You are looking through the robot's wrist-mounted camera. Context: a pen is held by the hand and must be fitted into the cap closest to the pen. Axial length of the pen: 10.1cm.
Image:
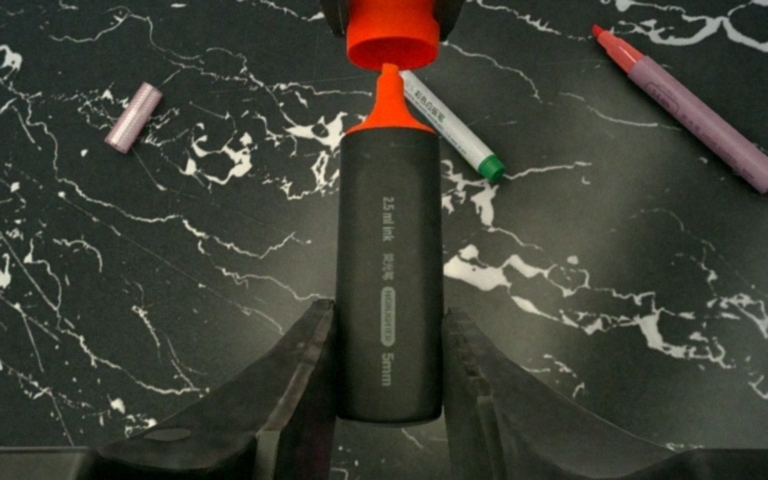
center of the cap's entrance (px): (392, 54)
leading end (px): (390, 63)
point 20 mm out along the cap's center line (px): (391, 114)
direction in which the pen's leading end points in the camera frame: [0.01, -0.92, 0.39]
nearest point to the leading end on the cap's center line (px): (392, 63)
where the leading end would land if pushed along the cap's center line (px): (390, 55)

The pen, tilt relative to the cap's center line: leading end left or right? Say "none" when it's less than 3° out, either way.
none

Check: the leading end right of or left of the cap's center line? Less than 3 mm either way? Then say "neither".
neither

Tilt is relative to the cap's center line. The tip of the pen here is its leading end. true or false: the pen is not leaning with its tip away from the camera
false

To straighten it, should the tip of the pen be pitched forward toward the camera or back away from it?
The tip should be pitched forward toward the camera.
